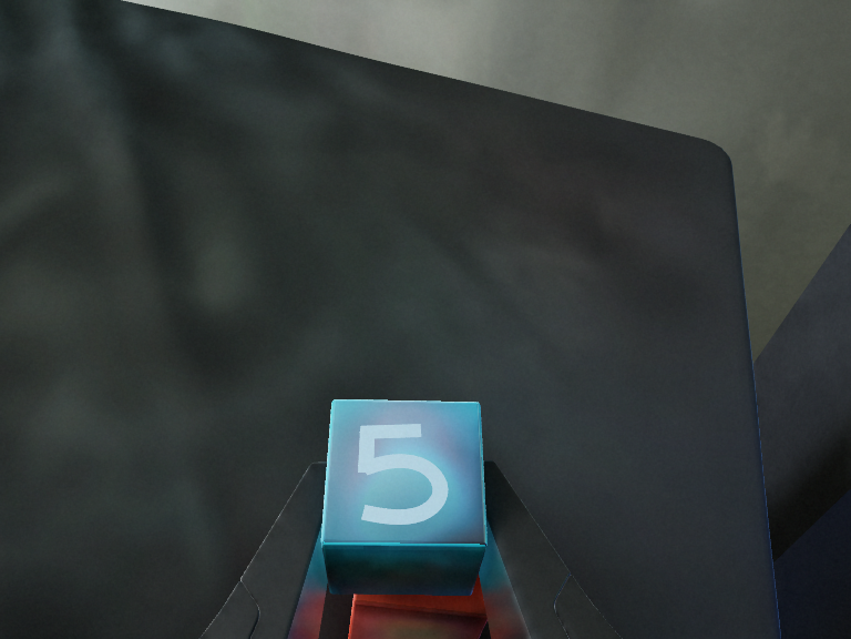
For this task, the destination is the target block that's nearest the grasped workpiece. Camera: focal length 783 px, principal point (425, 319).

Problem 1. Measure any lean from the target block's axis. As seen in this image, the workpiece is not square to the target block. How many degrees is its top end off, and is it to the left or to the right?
3 degrees, to the left

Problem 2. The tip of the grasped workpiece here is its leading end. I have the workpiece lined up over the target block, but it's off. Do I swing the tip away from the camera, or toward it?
Toward the camera.

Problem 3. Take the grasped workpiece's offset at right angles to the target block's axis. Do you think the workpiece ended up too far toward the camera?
Yes

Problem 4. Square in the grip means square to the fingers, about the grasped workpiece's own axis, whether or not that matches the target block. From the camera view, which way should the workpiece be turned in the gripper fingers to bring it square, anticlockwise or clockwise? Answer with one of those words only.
anticlockwise

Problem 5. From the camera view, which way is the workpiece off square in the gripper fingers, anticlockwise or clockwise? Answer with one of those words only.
clockwise

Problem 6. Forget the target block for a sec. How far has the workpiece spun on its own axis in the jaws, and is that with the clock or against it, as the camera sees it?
2 degrees with the clock

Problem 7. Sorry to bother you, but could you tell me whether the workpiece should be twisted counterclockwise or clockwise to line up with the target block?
Clockwise

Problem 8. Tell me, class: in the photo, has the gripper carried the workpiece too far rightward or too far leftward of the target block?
It has carried it too far leftward.

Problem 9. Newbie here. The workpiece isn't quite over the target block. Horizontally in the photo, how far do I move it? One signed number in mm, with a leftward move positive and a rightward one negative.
-6 mm

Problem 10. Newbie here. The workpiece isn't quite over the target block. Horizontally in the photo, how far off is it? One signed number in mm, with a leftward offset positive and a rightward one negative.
+6 mm
